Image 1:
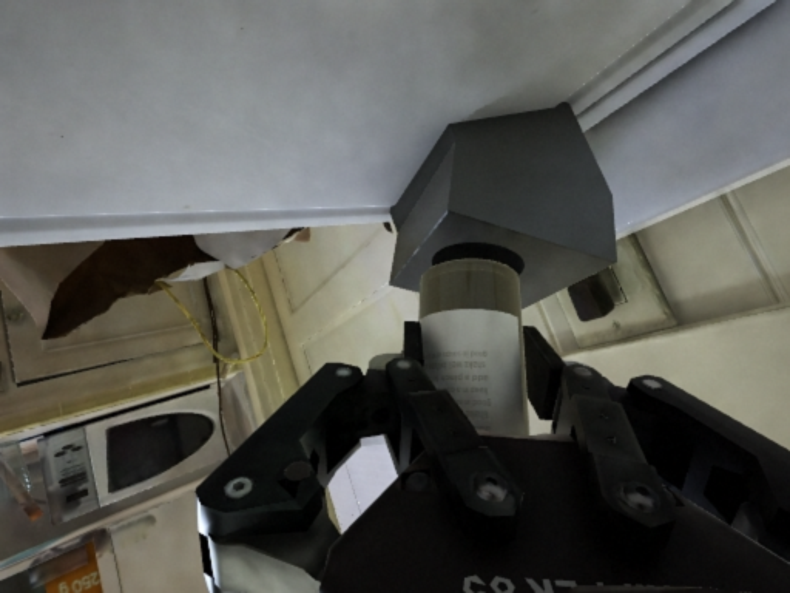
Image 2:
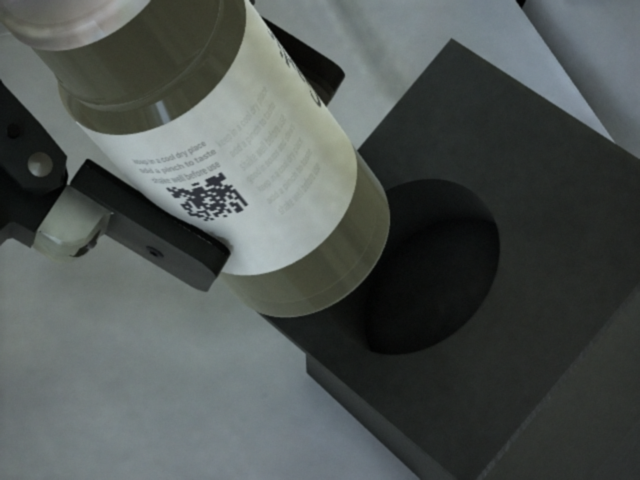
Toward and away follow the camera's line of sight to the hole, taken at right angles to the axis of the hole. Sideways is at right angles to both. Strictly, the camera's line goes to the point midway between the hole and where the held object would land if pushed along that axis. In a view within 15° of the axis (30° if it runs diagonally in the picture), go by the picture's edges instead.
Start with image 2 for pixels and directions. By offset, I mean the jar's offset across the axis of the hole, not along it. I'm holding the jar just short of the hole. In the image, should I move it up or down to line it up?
up
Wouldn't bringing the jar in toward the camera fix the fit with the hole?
Yes
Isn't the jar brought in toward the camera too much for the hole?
No
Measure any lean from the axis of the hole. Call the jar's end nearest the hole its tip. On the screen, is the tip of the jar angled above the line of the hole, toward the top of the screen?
No
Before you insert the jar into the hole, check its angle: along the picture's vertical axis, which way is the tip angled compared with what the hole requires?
Down
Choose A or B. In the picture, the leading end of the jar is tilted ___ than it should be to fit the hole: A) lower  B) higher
A
